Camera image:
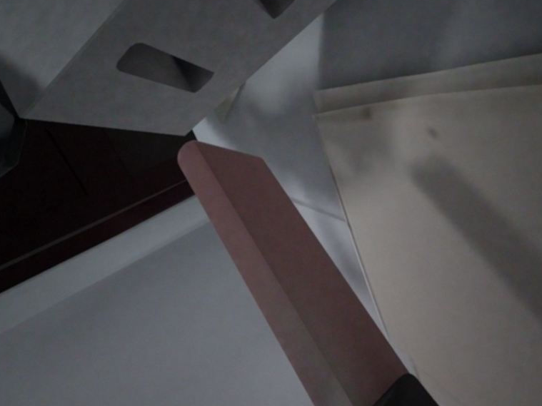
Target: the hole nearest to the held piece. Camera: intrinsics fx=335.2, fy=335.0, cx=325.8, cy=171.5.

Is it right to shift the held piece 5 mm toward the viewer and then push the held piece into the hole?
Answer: Not yet. That move goes the wrong way. Swing the held piece's back end 11.1° away from the viewer, pivoting on its leading end. Move the held piece 5 mm away from the viewer. Then guide it straight in.
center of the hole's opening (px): (171, 71)
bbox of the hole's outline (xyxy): [116, 42, 212, 92]
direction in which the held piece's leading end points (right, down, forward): [-0.58, -0.75, 0.33]
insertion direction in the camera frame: [-0.55, -0.82, 0.15]
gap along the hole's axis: 33 mm
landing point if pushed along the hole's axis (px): (163, 63)
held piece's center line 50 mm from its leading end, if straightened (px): (315, 308)
